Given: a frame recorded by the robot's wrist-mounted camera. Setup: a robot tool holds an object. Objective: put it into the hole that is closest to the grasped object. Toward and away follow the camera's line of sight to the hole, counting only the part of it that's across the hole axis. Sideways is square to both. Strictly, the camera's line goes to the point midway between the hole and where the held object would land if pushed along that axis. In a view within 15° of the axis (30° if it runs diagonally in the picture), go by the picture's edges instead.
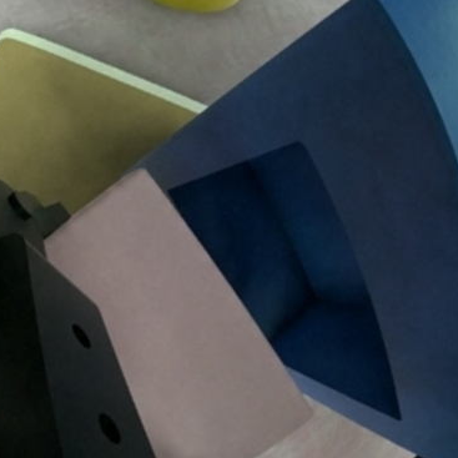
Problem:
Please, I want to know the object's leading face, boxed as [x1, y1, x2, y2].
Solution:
[126, 165, 317, 417]

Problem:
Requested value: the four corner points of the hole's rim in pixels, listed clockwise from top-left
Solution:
(166, 189), (301, 139), (402, 422), (258, 351)

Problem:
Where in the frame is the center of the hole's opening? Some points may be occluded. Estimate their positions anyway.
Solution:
(275, 291)

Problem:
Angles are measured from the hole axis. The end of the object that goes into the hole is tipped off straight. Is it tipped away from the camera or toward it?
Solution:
toward

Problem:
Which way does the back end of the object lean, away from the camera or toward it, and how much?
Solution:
Away from the camera, 14 degrees.

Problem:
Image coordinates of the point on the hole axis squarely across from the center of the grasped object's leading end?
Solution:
(245, 316)

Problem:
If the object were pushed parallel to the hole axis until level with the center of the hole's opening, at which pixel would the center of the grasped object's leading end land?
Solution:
(237, 250)

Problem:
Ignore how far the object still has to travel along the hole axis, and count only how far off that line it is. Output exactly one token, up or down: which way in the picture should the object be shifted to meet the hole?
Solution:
down

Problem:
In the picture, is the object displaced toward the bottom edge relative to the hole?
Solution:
No

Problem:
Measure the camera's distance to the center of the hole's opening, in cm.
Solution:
10.0 cm

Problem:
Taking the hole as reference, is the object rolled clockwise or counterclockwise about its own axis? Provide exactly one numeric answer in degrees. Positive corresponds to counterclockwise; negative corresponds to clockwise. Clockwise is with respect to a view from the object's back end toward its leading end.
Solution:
-1

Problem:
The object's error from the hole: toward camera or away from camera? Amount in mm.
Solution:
Away from camera, 3.3 mm.

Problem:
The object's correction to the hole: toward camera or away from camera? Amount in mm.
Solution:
Toward camera, 3.3 mm.

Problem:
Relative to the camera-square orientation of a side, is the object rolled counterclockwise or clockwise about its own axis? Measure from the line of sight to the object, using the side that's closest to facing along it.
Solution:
Clockwise

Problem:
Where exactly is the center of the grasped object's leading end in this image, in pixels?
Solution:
(207, 273)

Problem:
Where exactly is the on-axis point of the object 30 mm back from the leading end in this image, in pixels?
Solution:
(119, 337)
